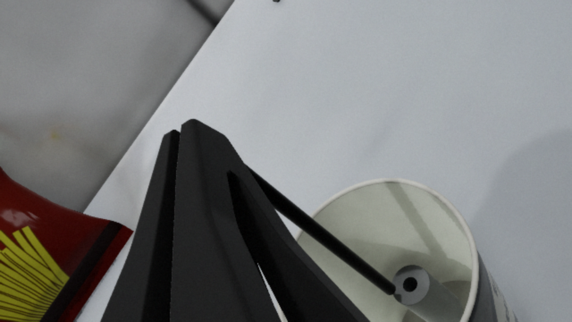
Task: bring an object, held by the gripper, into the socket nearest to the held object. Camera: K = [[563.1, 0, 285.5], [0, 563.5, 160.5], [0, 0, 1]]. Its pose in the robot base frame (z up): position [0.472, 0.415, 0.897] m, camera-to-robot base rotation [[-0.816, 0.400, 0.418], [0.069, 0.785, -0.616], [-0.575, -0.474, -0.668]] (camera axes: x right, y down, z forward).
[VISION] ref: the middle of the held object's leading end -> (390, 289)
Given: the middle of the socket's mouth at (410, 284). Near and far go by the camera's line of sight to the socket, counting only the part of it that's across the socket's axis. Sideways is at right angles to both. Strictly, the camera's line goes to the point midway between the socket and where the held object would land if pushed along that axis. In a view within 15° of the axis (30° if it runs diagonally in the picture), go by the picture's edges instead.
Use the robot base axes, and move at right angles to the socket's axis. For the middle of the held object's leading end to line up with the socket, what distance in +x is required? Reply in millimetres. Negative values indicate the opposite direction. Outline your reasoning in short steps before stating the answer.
Move down in the image ≈ -6.2 mm, along [0.78, 0.63, 0.00]
Move away from the camera ≈ -2.1 mm, along [0.63, -0.78, 0.00]
x: -6.2 × 0.78 + -2.1 × 0.63 = -6.2 mm
So: -6.2

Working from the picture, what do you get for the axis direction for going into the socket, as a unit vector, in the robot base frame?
[0.00, 0.00, -1.00]

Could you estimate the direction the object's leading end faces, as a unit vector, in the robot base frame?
[0.05, -0.02, -1.00]

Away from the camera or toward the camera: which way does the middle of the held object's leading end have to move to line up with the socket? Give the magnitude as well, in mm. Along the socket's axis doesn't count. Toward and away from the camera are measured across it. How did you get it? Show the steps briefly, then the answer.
Leading end at (390, 289), socket at (410, 284)
Gap along the axis ≈ 6.3 mm
Pushed straight in, it lands at (397, 294)
Its miss has a component of 4.8 px away from the camera
Scale that way ≈ 2.25 px/mm
Offset = 4.8 / 2.25 = 2.1 mm
So: toward, 2.1 mm

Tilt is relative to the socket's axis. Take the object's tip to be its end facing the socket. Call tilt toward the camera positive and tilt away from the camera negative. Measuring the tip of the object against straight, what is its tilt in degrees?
-2°

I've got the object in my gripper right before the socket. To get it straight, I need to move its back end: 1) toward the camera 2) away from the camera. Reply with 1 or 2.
2
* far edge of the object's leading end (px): (385, 285)
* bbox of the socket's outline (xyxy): [402, 277, 417, 291]
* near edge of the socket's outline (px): (415, 288)
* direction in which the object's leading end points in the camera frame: [0.53, 0.48, 0.70]
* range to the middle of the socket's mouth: 23.4 cm
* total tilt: 3°
